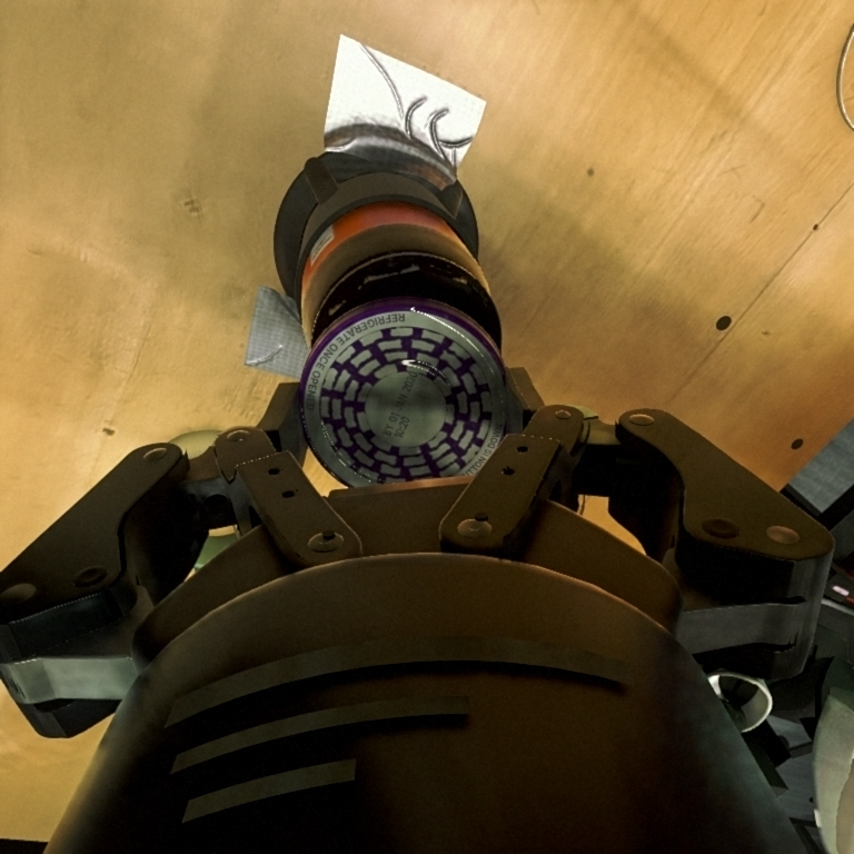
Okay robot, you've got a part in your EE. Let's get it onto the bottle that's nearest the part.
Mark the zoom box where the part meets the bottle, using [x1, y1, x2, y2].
[260, 170, 610, 520]
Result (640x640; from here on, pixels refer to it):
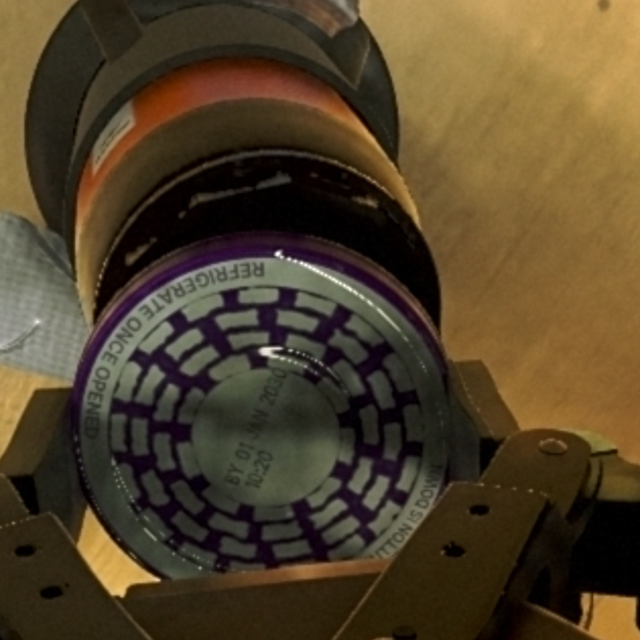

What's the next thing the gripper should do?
Tilt the part's back end 4° right and 10° away from the camera, pivoting on its leading end. Move the part 5.8 mm right and 8.8 mm towards the camera. Then push it straight on.

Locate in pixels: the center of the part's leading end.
(265, 423)

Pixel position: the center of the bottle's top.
(278, 351)

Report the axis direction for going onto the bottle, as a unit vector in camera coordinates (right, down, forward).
[-0.16, -0.52, 0.84]

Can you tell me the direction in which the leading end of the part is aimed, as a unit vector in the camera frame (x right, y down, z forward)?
[-0.04, -0.40, 0.92]

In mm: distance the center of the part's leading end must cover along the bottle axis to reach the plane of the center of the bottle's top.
7.8 mm

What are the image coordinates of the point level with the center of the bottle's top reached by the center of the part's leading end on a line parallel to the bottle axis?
(260, 402)

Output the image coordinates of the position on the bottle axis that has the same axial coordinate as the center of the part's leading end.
(285, 370)

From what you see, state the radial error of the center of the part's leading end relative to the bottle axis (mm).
10.5 mm
